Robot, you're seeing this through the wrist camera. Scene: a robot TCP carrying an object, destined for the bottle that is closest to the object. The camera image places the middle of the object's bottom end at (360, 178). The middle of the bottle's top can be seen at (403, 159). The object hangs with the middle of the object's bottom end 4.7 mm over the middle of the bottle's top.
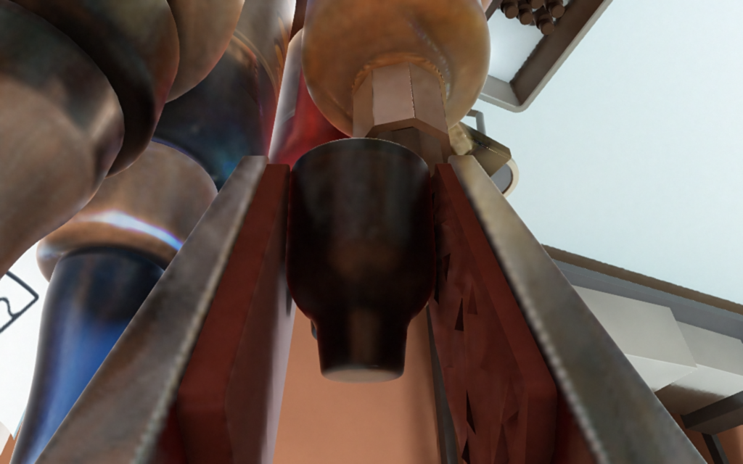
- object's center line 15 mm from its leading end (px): (361, 279)
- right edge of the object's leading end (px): (430, 176)
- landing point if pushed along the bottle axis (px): (360, 156)
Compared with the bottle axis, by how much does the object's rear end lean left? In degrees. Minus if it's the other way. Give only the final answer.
+1
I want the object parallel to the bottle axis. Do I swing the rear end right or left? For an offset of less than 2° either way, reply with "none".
none
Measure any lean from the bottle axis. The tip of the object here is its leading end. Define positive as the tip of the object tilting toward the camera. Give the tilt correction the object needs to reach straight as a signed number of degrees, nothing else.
-14
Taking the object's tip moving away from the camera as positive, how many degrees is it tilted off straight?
-14°
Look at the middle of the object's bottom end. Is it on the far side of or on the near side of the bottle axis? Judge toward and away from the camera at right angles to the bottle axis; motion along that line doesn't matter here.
near side
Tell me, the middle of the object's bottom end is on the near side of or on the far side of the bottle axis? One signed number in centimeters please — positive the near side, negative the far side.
+0.09
